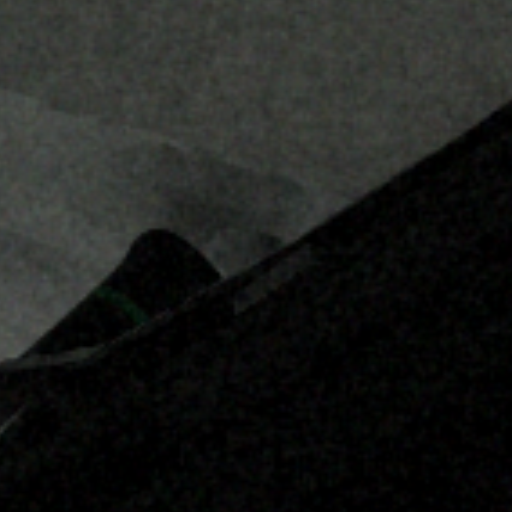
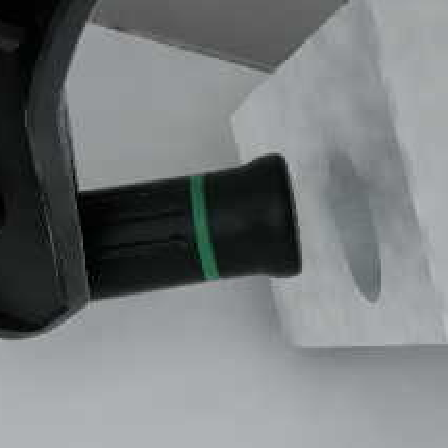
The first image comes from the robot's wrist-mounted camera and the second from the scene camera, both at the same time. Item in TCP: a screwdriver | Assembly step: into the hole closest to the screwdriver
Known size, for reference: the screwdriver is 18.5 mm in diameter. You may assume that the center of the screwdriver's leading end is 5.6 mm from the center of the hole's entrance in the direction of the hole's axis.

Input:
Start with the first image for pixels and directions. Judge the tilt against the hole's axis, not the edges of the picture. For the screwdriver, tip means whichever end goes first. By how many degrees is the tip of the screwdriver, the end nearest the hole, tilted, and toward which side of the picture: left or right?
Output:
14° to the right

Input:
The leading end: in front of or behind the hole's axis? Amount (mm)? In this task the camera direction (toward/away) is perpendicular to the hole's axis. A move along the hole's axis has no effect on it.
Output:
1 mm behind

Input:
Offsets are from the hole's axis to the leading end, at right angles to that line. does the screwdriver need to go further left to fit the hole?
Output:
no

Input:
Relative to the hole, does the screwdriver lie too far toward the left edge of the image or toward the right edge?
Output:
It lies too far toward the left edge.
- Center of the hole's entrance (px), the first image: x=278, y=276
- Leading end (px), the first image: x=194, y=270
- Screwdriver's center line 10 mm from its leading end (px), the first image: x=147, y=316
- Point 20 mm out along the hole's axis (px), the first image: x=213, y=388
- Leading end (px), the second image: x=296, y=213
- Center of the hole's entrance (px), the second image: x=354, y=225
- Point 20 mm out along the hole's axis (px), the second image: x=218, y=258
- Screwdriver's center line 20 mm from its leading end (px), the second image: x=162, y=234
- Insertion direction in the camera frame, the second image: [0.96, -0.23, 0.16]
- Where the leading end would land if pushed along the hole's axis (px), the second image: x=332, y=204
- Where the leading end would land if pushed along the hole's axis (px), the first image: x=212, y=240

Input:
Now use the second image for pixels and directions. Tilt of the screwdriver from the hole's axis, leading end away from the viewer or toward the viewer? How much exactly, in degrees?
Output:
13° toward

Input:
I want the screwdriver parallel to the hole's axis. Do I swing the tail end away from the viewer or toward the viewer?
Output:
Toward
